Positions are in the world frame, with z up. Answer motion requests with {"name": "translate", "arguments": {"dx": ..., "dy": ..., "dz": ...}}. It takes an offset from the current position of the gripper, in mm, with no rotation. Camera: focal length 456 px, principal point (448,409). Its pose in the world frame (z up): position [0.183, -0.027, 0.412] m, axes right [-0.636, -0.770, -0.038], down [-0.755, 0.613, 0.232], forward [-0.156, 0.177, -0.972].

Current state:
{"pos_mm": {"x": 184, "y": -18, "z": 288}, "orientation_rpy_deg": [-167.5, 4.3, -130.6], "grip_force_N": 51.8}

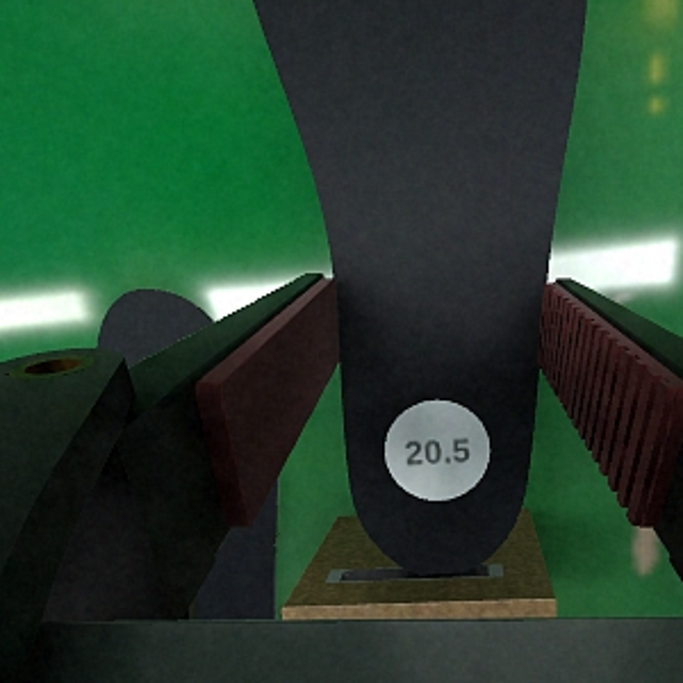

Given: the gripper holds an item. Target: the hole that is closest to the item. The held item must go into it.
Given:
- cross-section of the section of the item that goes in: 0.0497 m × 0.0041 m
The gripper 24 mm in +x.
{"name": "translate", "arguments": {"dx": 24, "dy": 0, "dz": 0}}

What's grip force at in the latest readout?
51.8 N
